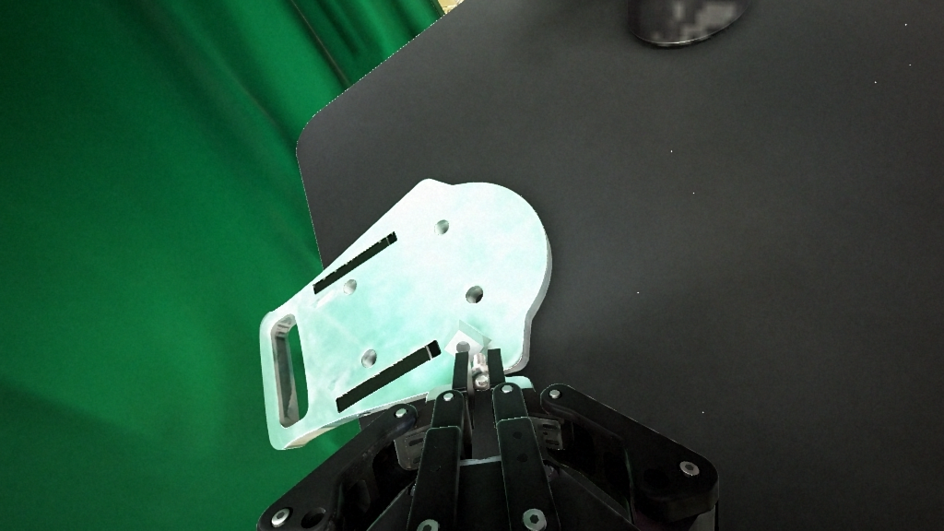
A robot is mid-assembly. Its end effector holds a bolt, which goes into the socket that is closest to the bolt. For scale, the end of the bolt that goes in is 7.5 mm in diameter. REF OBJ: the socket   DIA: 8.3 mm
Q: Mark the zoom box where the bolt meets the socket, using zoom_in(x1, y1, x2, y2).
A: zoom_in(440, 310, 540, 410)
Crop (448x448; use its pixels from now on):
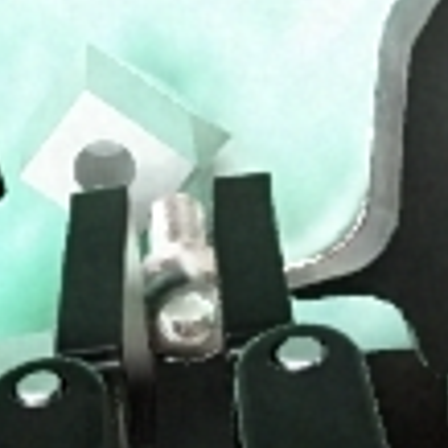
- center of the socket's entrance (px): [104, 169]
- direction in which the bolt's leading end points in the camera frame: [-0.03, -0.21, 0.98]
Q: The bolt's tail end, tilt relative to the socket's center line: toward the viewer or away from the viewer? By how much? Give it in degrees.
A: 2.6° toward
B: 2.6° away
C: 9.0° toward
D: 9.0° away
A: B
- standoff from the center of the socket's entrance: 0.7 mm
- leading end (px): [177, 219]
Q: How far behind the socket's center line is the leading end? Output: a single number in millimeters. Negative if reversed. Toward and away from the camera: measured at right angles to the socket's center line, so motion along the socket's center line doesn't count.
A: 7.3
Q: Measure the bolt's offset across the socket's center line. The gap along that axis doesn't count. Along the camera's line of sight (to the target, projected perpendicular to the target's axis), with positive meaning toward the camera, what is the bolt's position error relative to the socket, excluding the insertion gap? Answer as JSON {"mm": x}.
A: {"mm": -7.3}
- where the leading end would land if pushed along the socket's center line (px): [176, 217]
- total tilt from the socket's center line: 2.6°
